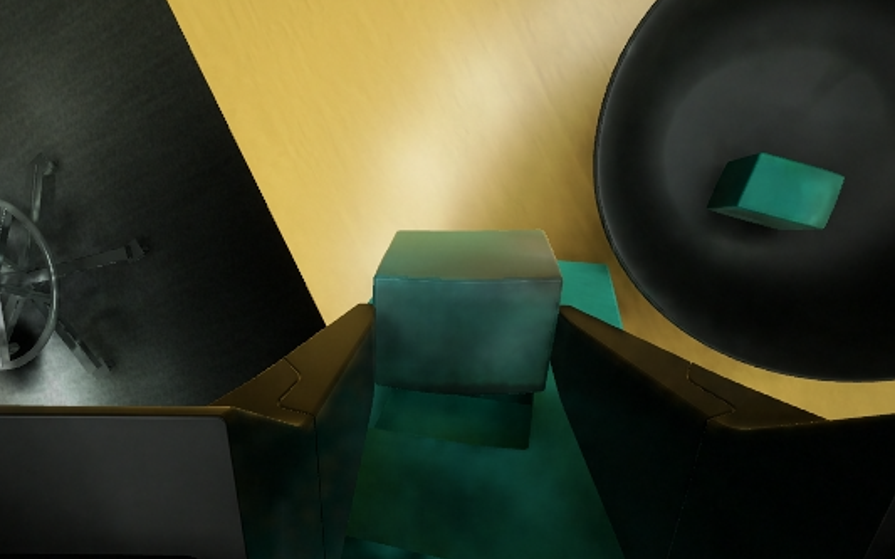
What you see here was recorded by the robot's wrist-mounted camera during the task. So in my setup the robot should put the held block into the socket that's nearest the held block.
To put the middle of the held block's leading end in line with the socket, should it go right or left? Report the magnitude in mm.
3.0 mm left
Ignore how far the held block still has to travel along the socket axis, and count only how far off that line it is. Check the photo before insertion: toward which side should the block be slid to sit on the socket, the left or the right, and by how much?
The left, 3.0 mm
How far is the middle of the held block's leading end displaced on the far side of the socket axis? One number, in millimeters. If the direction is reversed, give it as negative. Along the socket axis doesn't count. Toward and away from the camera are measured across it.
-5.0
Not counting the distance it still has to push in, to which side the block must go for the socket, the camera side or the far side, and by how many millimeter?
To the far side, 5.0 mm.
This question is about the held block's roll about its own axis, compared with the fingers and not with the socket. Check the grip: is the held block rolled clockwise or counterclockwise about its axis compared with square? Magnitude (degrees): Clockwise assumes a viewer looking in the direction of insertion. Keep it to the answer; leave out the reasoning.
6.4° clockwise
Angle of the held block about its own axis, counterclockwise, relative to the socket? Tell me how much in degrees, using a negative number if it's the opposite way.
+8.9
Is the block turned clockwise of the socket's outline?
No.
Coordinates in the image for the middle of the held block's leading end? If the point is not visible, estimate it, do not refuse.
(460, 356)
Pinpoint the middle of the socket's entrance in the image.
(449, 389)
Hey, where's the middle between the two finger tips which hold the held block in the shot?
(453, 326)
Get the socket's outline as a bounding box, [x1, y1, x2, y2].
[347, 342, 536, 456]
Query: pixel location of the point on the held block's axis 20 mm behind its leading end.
(463, 287)
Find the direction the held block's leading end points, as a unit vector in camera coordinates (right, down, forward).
[0.01, 0.92, 0.39]
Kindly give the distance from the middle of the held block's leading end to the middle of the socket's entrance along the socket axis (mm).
14.5
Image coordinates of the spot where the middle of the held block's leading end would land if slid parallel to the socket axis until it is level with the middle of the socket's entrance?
(459, 401)
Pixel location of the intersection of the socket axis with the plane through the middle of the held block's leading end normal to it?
(449, 345)
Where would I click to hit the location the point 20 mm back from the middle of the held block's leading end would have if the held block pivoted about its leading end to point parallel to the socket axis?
(461, 288)
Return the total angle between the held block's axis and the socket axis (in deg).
1.0
